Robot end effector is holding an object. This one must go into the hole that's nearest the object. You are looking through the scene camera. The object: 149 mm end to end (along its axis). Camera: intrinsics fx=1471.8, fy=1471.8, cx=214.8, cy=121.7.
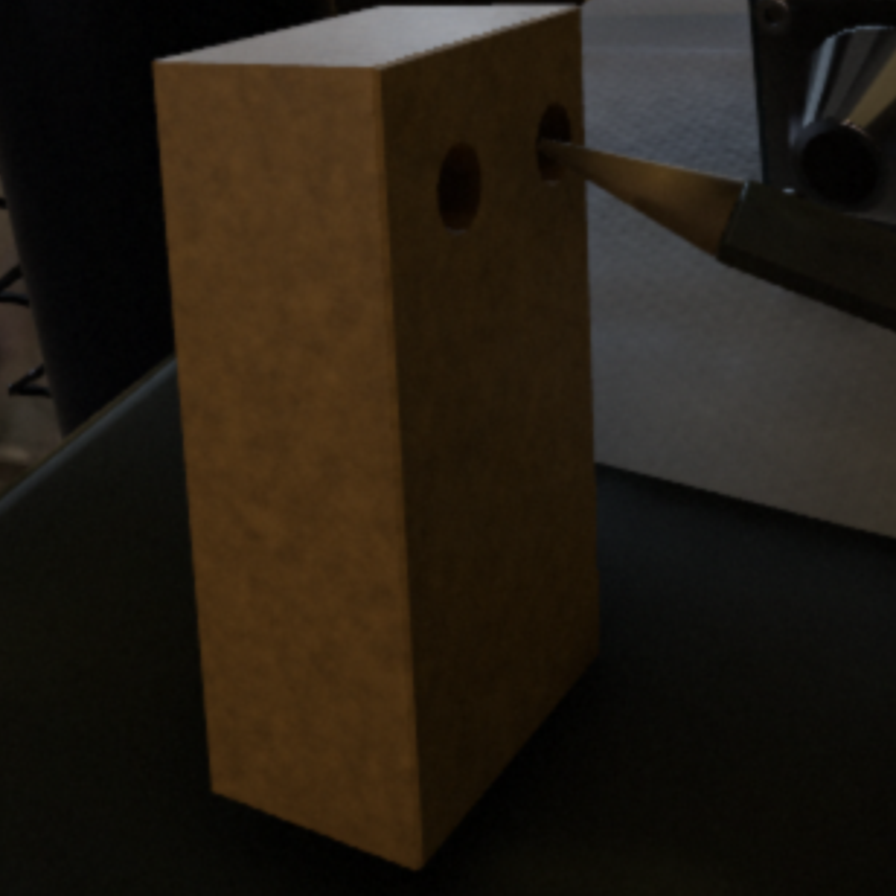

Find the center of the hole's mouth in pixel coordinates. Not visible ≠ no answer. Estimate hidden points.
(460, 188)
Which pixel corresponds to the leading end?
(539, 144)
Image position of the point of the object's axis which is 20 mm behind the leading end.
(778, 236)
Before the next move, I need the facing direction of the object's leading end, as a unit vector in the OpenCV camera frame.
[-0.88, -0.36, 0.32]
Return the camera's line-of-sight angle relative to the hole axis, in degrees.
63 degrees
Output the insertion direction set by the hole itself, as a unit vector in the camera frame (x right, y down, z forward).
[-0.80, -0.04, 0.59]
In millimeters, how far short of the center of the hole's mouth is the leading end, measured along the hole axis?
4.6 mm
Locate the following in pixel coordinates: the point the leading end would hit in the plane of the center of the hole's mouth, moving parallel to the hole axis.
(489, 141)
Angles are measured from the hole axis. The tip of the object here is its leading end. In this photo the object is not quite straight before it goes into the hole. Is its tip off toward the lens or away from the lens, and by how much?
Toward the lens, 17°
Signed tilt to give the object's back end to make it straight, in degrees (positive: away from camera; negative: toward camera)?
-17°
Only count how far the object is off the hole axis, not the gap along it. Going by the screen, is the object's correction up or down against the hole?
The correction is down on the screen.
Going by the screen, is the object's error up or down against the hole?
The error is up on the screen.
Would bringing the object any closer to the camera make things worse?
No
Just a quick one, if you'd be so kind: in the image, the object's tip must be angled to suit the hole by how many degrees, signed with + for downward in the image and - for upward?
+18°
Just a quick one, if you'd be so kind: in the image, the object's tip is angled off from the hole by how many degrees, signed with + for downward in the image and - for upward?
-18°
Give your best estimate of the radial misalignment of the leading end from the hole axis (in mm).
6.5 mm
